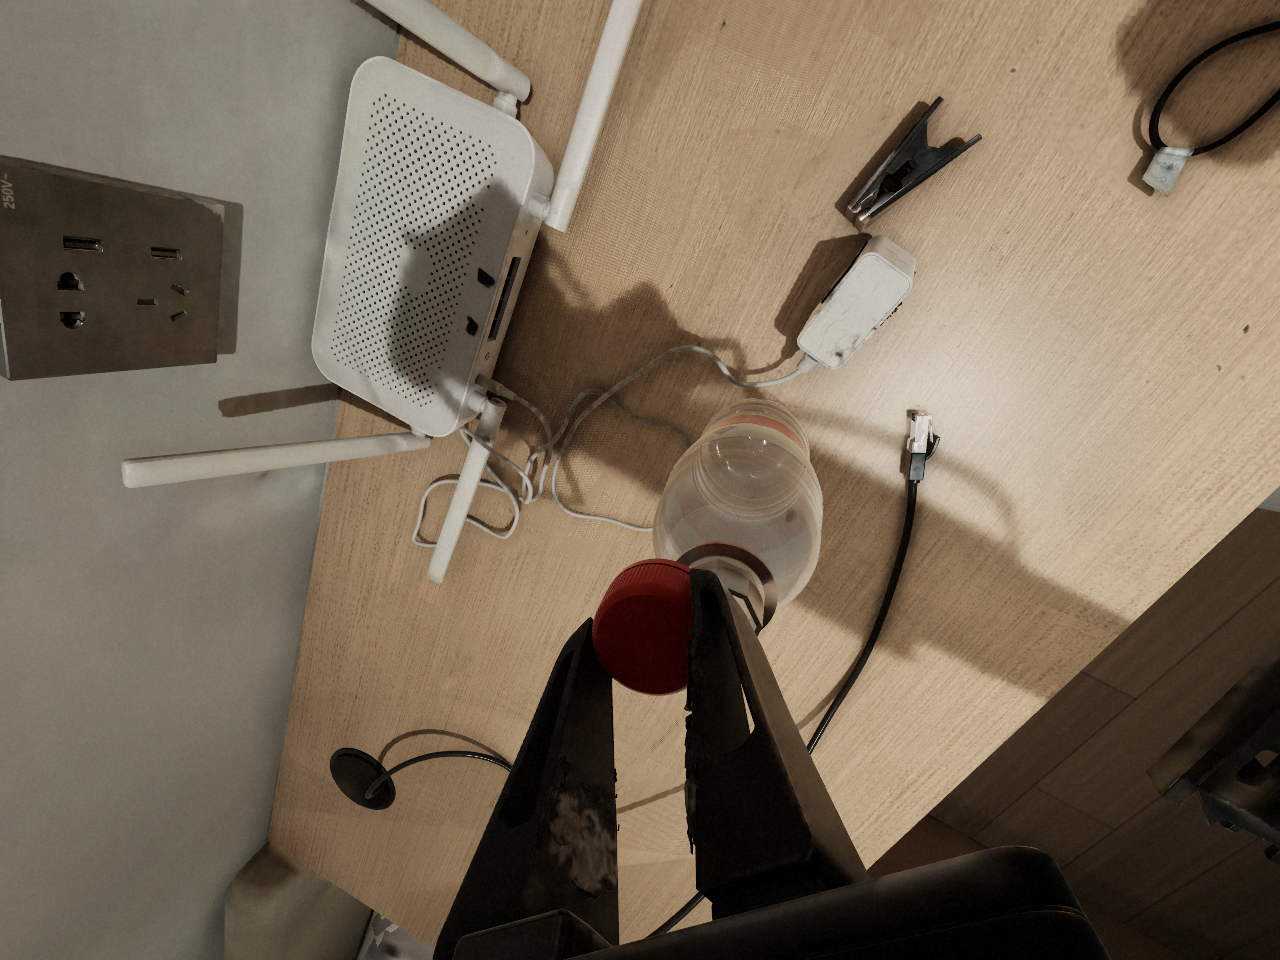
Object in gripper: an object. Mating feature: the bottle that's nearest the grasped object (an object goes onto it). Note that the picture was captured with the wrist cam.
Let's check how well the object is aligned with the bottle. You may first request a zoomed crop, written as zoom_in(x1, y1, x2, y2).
zoom_in(550, 450, 870, 770)
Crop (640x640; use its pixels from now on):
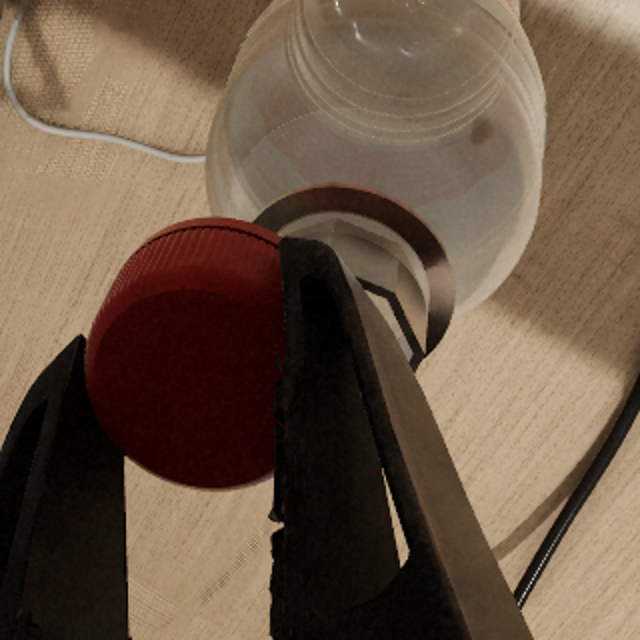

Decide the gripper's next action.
Swing the object's tail end 6° further from the camera, pivoting on its leading end. Shift the object 14 mm to the right. Then guide it straight on.

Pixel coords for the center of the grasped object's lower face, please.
(222, 323)

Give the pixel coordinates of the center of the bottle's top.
(328, 346)

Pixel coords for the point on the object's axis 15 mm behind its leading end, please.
(201, 382)

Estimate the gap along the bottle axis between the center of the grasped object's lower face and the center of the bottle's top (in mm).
4 mm

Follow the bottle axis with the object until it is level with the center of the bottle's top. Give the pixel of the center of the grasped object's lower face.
(229, 306)

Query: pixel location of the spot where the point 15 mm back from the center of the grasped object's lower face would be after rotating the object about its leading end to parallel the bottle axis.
(194, 391)
